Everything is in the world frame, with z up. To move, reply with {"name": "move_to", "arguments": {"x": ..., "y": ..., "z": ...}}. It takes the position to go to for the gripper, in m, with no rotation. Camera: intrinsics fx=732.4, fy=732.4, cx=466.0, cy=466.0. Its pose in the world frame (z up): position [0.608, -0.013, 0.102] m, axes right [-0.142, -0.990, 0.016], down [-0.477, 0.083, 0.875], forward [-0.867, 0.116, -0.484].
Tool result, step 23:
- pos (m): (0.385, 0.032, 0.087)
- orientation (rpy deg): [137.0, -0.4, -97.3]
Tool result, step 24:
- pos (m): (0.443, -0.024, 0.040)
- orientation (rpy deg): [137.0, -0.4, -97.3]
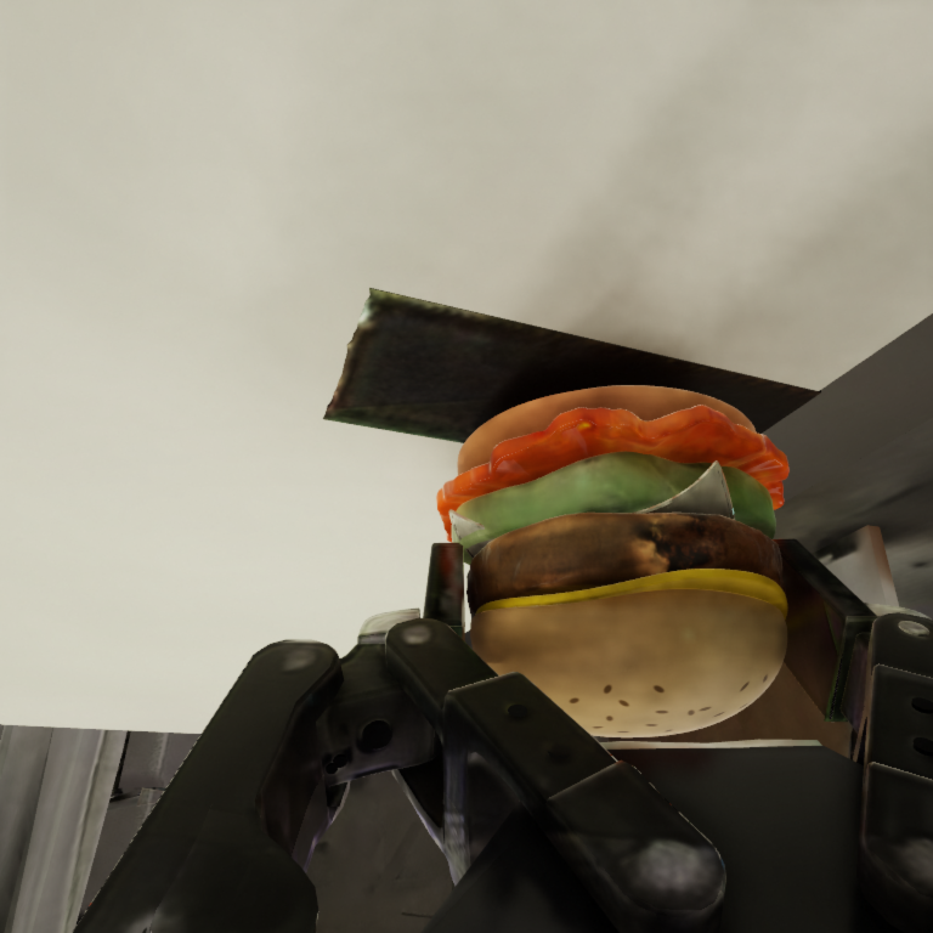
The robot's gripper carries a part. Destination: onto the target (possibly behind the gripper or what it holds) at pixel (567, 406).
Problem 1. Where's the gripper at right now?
(0.443, -0.024, 0.040)
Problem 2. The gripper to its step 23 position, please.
{"name": "move_to", "arguments": {"x": 0.385, "y": 0.032, "z": 0.087}}
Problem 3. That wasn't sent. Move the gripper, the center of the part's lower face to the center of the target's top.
{"name": "move_to", "arguments": {"x": 0.442, "y": -0.018, "z": 0.026}}
